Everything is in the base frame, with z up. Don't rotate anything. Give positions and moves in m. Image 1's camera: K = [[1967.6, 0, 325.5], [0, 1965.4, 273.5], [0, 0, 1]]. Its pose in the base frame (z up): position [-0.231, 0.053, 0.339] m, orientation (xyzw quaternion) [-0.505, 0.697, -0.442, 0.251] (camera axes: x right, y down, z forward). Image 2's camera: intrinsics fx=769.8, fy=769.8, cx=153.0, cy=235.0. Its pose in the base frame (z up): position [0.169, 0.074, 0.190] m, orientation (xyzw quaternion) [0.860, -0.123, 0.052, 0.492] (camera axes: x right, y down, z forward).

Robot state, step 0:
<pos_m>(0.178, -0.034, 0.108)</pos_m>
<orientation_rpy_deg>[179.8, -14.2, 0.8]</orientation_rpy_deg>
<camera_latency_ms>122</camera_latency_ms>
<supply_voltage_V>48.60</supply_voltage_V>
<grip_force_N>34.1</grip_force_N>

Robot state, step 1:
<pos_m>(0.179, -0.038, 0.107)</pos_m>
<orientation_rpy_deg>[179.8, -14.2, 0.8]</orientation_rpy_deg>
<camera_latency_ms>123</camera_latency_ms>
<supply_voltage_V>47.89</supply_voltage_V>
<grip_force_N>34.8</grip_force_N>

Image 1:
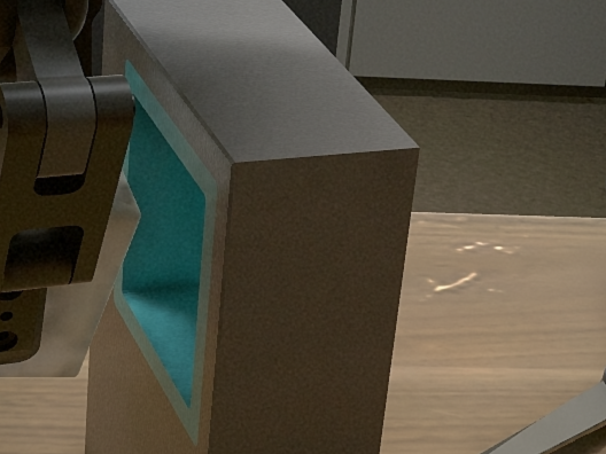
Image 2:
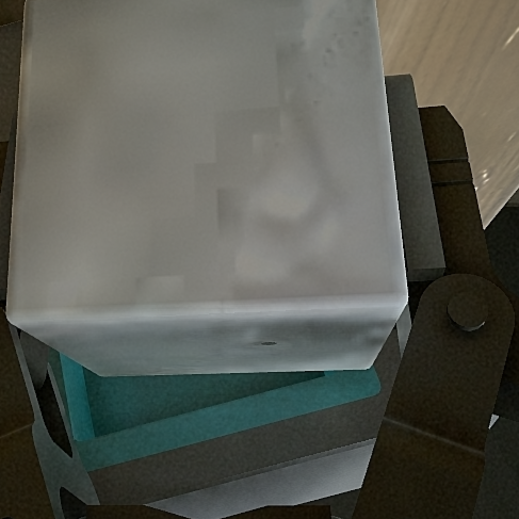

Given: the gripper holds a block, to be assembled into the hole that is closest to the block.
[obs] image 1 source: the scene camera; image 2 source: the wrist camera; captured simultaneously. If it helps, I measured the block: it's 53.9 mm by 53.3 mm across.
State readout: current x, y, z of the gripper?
(0.179, -0.038, 0.107)
